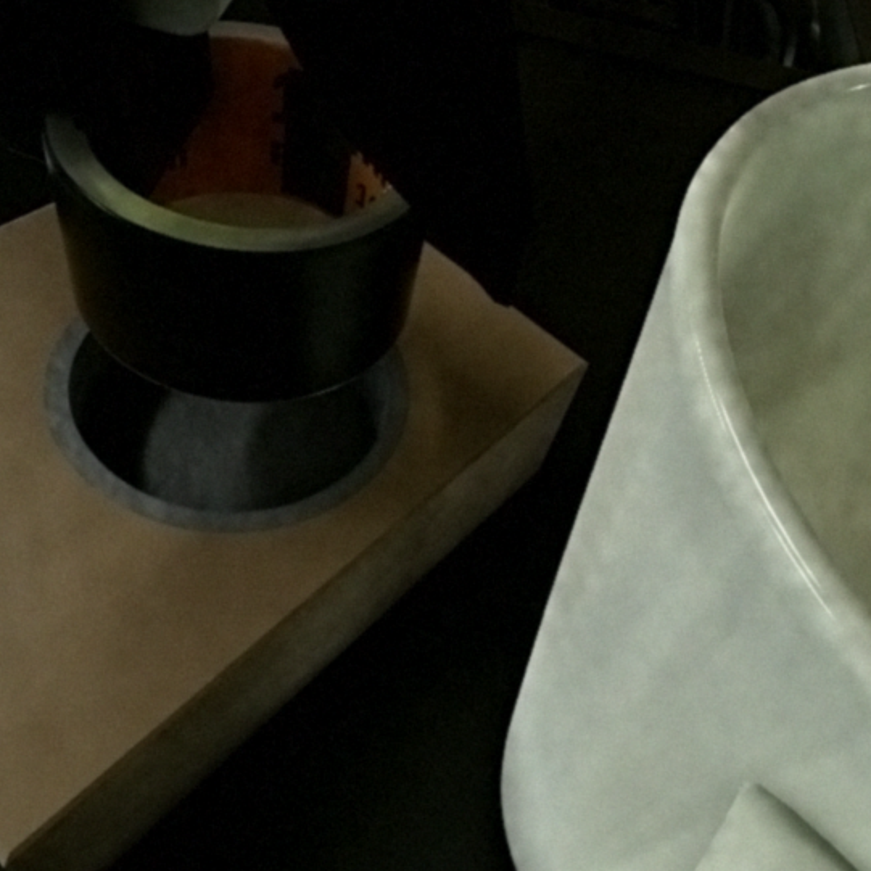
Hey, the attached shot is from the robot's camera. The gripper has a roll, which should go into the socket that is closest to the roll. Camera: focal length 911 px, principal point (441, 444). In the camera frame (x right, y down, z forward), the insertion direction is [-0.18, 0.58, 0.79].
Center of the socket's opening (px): (234, 379)
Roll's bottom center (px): (248, 278)
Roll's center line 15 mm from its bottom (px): (251, 194)
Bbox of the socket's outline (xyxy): [68, 273, 389, 512]
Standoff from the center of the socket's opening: 19 mm
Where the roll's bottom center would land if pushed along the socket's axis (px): (247, 363)
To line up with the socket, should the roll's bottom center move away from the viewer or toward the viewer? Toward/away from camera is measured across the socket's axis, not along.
Toward
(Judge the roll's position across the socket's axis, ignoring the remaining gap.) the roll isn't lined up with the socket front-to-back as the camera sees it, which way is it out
back, away from the camera
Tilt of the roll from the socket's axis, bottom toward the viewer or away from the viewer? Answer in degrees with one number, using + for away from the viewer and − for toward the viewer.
0
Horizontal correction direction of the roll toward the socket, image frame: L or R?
L
